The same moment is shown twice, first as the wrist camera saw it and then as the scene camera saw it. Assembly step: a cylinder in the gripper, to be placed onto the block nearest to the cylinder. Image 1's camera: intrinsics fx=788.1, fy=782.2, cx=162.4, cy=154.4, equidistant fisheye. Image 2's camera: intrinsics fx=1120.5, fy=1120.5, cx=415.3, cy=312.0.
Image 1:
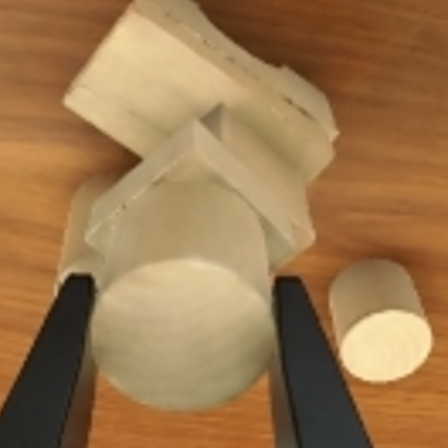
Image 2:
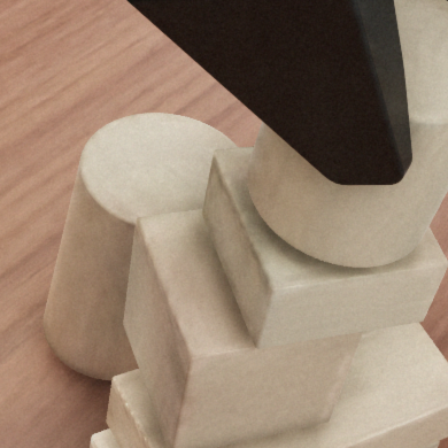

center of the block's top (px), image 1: (189, 245)
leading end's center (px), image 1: (187, 249)
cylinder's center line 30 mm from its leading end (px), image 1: (183, 340)
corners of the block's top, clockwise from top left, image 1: (81, 239), (193, 146), (298, 249), (186, 330)
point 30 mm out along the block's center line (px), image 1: (185, 344)
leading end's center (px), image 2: (339, 194)
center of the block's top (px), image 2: (331, 205)
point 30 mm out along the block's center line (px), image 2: (379, 52)
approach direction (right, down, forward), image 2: [-0.27, 0.62, 0.73]
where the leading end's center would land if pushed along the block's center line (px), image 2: (335, 205)
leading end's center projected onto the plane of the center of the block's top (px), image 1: (187, 242)
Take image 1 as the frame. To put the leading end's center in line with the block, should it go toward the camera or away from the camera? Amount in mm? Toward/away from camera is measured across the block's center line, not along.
away, 0.5 mm
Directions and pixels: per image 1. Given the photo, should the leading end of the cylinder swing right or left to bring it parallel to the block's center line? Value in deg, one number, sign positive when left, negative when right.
0
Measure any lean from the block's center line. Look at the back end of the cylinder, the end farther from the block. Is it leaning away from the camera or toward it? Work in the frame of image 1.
Toward it
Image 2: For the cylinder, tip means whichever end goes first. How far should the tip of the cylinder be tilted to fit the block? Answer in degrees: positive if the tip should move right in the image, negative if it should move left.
+4°
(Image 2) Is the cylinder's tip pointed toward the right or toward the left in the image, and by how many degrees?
Toward the left, 4°
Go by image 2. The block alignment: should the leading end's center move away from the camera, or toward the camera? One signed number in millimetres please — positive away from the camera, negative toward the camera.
-0.3
